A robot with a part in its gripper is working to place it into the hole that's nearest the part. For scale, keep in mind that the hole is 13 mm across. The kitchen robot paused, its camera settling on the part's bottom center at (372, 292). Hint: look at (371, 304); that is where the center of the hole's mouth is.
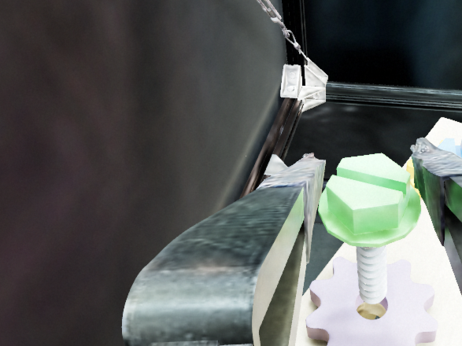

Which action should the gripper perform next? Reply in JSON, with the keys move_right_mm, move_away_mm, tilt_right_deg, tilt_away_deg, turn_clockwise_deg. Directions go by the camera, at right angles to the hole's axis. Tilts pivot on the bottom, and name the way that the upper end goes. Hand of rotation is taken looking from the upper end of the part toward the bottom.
{"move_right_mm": -0.4, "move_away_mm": 1.8, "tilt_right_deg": 2, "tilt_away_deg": 0, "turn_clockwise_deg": 0}

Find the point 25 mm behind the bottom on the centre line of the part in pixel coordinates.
(371, 250)

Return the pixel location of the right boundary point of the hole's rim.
(388, 305)

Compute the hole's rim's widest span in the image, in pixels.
33

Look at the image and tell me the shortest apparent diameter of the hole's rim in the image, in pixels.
30

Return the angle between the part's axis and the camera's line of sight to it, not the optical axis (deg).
34

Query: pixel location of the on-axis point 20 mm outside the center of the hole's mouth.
(372, 274)

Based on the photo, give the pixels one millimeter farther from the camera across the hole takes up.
2.3

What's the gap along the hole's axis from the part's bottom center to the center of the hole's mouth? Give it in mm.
10.9 mm

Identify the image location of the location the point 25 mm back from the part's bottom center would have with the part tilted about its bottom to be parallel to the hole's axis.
(374, 251)

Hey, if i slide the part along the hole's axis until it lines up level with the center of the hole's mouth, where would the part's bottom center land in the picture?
(372, 308)
